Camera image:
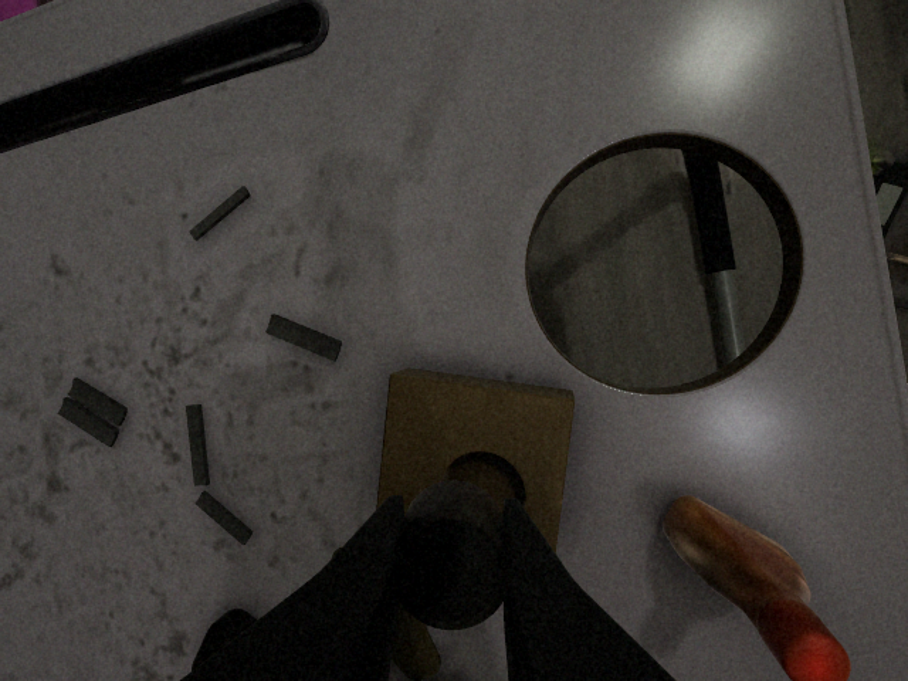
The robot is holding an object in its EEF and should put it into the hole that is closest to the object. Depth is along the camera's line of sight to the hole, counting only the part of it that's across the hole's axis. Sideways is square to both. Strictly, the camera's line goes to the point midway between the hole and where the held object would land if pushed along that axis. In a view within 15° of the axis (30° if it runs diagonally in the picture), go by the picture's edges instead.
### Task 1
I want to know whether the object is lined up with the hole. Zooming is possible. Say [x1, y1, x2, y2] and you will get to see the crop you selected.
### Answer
[340, 350, 610, 620]
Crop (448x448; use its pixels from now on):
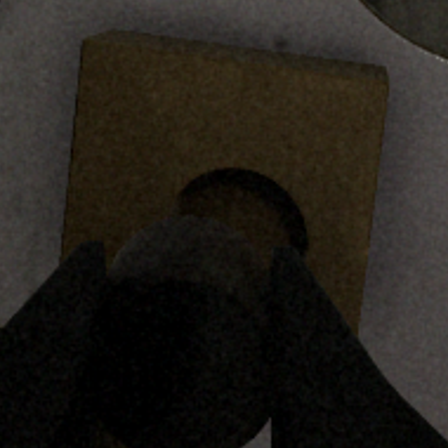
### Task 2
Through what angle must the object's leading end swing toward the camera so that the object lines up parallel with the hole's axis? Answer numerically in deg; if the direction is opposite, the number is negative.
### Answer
5
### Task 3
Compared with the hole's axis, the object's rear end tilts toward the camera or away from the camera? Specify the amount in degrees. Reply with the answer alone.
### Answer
Toward, 5°
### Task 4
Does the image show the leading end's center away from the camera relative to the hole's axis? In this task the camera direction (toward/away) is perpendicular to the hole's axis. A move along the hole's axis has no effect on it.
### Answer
No
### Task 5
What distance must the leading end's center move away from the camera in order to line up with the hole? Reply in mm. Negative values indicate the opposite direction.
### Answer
2.0
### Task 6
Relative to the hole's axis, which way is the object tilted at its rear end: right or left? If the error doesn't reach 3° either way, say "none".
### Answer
Right
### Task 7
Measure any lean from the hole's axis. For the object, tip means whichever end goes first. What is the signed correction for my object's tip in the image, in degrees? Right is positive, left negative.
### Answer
9°
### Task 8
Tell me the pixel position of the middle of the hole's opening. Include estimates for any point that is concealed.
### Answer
[235, 238]
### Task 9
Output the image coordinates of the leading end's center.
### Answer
[188, 298]
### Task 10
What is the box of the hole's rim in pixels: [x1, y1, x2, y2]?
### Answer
[165, 167, 308, 309]
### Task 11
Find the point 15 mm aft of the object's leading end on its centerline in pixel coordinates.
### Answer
[184, 349]
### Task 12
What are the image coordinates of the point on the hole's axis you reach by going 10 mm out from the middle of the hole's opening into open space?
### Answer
[226, 259]
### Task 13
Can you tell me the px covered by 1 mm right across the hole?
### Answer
5.6
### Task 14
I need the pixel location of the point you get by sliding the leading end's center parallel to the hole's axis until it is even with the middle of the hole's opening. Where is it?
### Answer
[225, 222]
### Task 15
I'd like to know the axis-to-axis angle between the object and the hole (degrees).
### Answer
10°
